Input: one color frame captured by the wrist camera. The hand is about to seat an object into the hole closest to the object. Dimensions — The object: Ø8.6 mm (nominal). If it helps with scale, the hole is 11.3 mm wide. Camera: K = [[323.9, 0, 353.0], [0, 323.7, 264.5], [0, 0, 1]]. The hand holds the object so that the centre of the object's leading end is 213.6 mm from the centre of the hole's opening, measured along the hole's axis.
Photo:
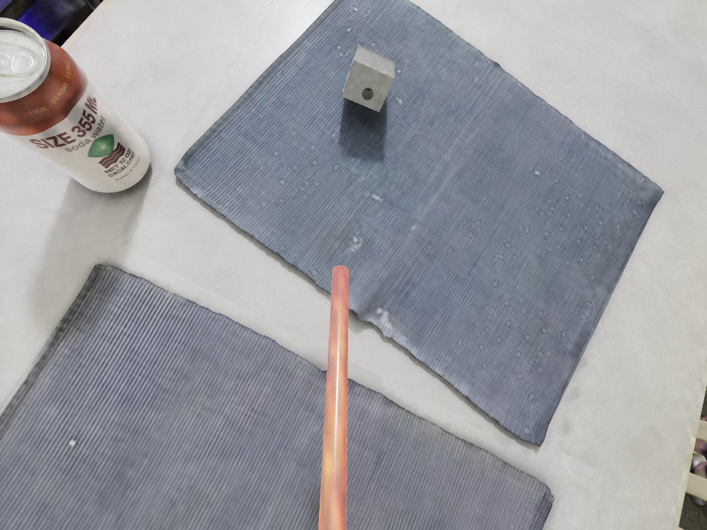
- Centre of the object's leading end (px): (340, 270)
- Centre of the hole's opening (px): (367, 94)
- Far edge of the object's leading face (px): (339, 275)
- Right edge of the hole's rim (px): (373, 95)
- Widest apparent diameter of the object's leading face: 16 px
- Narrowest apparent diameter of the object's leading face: 11 px
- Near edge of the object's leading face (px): (341, 264)
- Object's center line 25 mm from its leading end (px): (339, 309)
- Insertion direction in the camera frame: [0.09, -0.76, 0.64]
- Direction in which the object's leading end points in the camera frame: [0.00, -0.75, 0.67]
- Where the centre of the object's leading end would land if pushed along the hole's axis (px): (367, 97)
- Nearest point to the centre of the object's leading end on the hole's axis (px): (341, 266)
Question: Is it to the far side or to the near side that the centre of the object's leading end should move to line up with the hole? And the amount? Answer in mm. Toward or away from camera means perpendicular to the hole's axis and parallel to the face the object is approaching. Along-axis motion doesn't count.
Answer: 2.8 mm to the near side
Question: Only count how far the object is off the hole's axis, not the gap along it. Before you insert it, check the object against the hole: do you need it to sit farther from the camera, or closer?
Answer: Closer
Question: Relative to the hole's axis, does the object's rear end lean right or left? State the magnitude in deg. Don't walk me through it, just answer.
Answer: 5.2° right
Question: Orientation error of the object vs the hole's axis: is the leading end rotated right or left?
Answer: Left
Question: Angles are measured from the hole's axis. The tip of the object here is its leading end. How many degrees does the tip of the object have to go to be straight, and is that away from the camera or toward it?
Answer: 2.4°, toward the camera
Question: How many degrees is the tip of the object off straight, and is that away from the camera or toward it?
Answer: 2.4°, away from the camera
